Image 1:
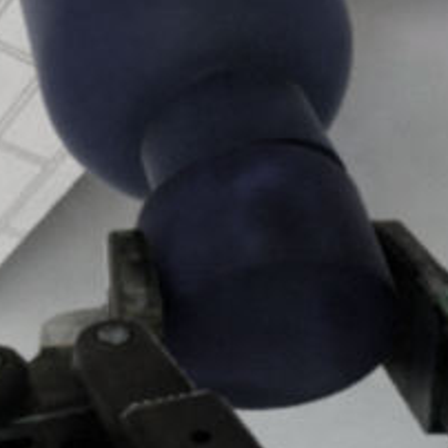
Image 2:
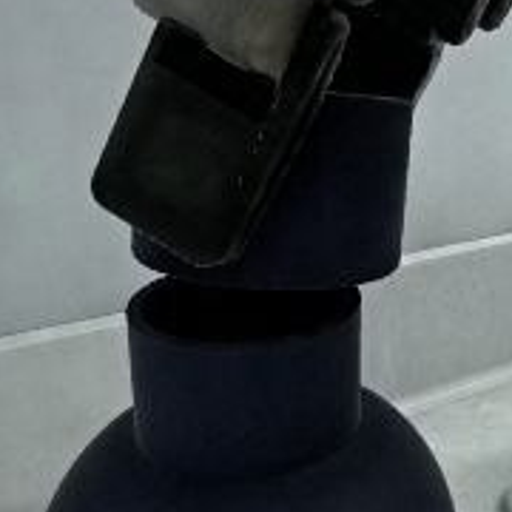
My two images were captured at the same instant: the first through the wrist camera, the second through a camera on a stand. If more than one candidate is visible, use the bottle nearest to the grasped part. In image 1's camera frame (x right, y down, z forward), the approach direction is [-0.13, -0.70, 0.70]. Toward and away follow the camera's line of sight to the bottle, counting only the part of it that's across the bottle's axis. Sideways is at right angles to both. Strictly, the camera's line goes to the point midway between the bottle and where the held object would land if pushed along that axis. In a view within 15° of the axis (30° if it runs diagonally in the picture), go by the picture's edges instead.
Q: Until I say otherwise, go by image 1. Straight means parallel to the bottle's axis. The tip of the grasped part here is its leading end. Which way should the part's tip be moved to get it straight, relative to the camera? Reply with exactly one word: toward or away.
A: toward
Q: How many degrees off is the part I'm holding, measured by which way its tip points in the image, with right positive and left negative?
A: 7°
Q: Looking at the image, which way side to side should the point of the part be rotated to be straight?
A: Left
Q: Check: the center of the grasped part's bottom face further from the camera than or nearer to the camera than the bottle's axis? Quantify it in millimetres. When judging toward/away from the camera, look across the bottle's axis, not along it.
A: 3.5 mm nearer
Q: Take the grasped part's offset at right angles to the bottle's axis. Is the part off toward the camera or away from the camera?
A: toward the camera
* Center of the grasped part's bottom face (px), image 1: [245, 225]
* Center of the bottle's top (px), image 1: [256, 208]
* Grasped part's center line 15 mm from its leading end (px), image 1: [259, 286]
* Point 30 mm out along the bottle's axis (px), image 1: [311, 332]
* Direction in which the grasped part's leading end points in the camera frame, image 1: [0.02, -0.69, 0.72]
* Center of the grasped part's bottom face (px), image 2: [269, 257]
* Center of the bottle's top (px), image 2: [246, 298]
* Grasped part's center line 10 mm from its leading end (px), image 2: [273, 197]
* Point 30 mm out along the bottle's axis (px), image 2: [239, 112]
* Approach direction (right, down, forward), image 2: [-0.03, 0.96, 0.26]
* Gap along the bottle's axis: 5.7 mm
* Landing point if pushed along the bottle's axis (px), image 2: [270, 290]
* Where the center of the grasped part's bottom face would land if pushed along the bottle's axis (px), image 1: [236, 204]
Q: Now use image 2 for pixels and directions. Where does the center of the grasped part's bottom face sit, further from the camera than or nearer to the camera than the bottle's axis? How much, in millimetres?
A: 2.7 mm further
